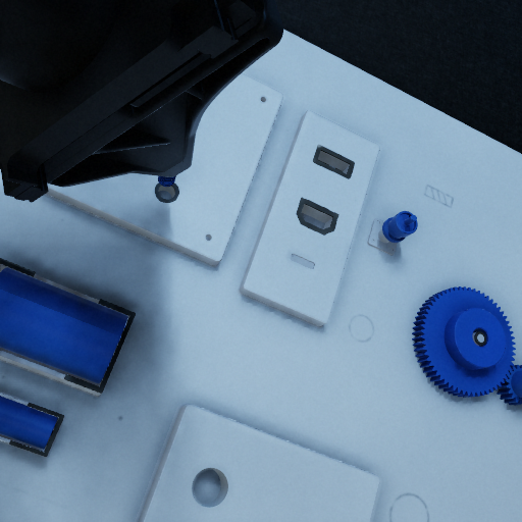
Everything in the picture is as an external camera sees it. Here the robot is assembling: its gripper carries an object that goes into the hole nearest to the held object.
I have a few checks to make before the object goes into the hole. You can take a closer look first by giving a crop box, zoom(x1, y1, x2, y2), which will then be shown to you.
zoom(90, 140, 200, 250)
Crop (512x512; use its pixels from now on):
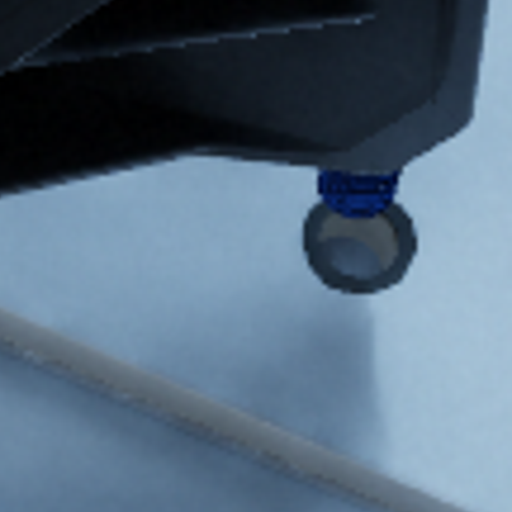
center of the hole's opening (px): [359, 240]
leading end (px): [356, 185]
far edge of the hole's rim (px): [374, 207]
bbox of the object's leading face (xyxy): [316, 150, 396, 221]
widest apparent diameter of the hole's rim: 81 px
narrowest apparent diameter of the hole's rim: 73 px
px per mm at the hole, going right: 9.2
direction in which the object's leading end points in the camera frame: [-0.25, 0.36, 0.90]
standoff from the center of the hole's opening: 19 mm
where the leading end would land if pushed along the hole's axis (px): [328, 249]
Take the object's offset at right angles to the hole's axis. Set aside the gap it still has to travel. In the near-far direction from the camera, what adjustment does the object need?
Move it farther from the camera.
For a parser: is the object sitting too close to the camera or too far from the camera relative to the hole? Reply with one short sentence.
It is too close to the camera.
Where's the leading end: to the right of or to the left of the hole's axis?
left
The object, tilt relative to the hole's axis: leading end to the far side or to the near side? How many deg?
Unclear from this view: probably between 30° to the near side and 7° to the far side. I'd look again from closer, or from another side.
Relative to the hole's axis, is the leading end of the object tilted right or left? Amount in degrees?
Unclear from this view: somewhere between 4° left and 34° right. A closer look or another angle would help.
